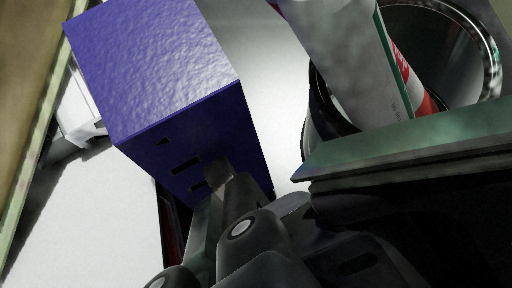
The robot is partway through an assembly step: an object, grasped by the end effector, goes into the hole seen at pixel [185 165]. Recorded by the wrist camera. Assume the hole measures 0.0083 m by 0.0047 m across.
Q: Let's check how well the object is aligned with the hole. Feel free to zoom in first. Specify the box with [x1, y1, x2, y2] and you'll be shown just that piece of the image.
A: [170, 90, 300, 220]
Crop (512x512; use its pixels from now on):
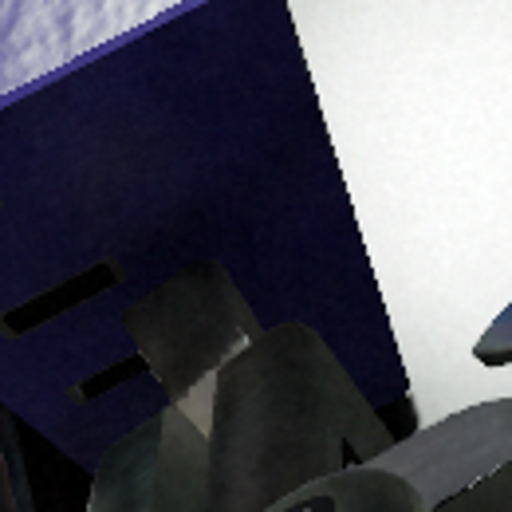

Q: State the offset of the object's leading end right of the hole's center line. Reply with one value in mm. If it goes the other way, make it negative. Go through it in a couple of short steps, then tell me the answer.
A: Leading end at [167, 285], hole at [60, 298]
Gap along the axis ≈ 3.2 mm
Pushed straight in, it lands at [148, 247]
Its miss has a component of 101.4 px right
Scale that way ≈ 14.07 px/mm
Offset = 101.4 / 14.07 = 7.2 mm
Answer: +7.2

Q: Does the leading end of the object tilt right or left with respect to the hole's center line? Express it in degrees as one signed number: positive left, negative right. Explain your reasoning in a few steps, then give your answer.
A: Leading end at [167, 285]
10 mm back along its center line: [240, 403]
If it were straight, that would be at [229, 405]
The difference has a component of 11.6 px right
At about 14.46 px/mm, that's 11.6 / 14.46 = 0.8 mm
Its rear end leans asin(0.8 / 10) = 5° that way, so its leading end points left
Answer: +5

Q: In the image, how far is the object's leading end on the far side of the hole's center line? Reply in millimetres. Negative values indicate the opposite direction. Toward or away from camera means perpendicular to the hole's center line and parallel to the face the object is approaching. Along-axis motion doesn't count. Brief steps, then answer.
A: Leading end at [167, 285], hole at [60, 298]
Gap along the axis ≈ 3.2 mm
Pushed straight in, it lands at [148, 247]
Its miss has a component of 7.1 px toward the camera
Scale that way ≈ 5.29 px/mm
Offset = 7.1 / 5.29 = 1.3 mm
Answer: -1.3

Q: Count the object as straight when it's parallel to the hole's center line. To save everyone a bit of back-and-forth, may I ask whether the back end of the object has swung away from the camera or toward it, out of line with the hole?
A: Away

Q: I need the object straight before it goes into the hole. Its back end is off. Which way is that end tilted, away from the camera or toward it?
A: Away from the camera.

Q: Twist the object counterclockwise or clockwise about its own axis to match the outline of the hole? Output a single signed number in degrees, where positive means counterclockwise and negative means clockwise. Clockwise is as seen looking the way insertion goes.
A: -20

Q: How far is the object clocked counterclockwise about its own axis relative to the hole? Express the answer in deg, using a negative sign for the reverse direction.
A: +20

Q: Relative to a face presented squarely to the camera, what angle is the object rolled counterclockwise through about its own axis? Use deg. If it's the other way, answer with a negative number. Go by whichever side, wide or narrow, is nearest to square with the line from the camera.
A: +21
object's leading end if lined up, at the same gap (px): [78, 336]
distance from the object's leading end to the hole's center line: 7.3 mm
